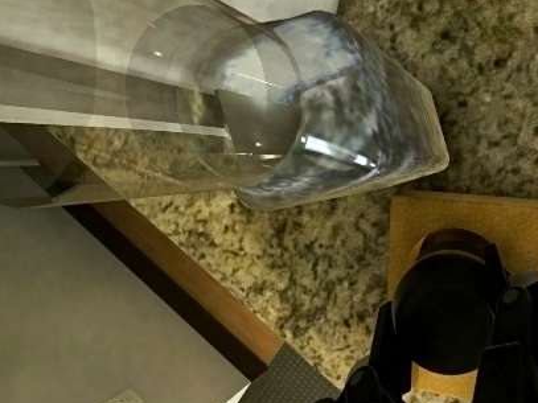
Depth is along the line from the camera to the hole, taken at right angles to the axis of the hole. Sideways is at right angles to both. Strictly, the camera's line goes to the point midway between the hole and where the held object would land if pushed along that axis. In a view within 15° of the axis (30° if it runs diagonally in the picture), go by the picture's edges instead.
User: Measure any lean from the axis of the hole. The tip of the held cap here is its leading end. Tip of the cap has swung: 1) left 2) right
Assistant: 1
